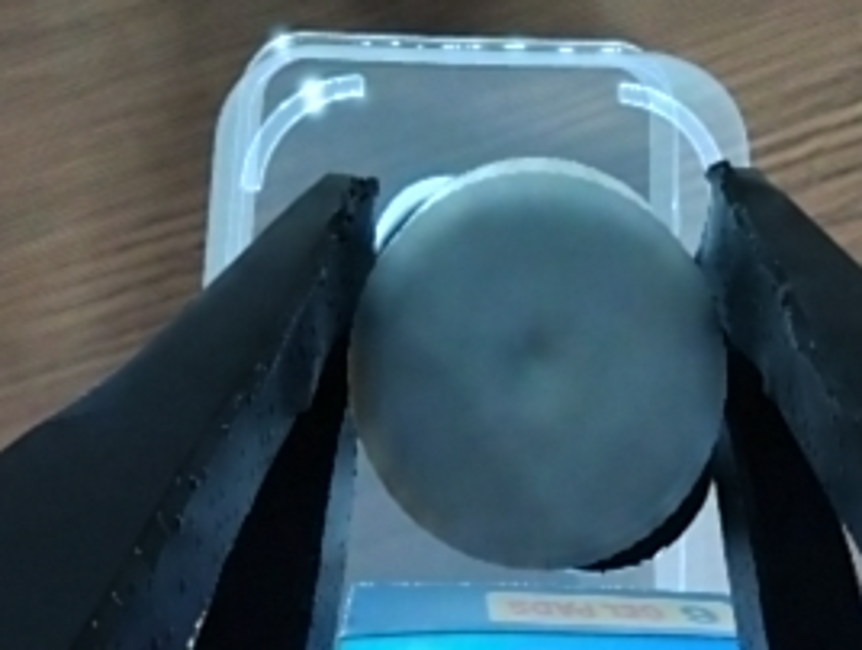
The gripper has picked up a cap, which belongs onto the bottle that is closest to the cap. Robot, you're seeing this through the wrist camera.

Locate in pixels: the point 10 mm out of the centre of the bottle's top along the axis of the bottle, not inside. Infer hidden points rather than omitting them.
x=622, y=472
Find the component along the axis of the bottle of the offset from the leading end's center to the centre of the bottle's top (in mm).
7.0
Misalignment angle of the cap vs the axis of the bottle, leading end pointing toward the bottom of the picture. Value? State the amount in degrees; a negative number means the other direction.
-2
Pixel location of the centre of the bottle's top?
x=599, y=438
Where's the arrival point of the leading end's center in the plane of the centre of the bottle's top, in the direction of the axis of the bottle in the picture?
x=526, y=312
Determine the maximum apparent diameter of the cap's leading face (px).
345
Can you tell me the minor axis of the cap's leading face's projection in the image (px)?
327
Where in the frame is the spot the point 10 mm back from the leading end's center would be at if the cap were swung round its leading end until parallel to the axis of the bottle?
x=553, y=348
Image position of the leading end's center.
x=536, y=325
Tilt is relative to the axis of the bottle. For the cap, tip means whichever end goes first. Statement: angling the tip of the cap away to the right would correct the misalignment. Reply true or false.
false
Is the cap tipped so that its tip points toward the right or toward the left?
Its tip points toward the right.
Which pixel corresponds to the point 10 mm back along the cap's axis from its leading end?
x=536, y=352
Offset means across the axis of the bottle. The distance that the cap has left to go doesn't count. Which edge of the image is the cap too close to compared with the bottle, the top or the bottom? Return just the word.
top
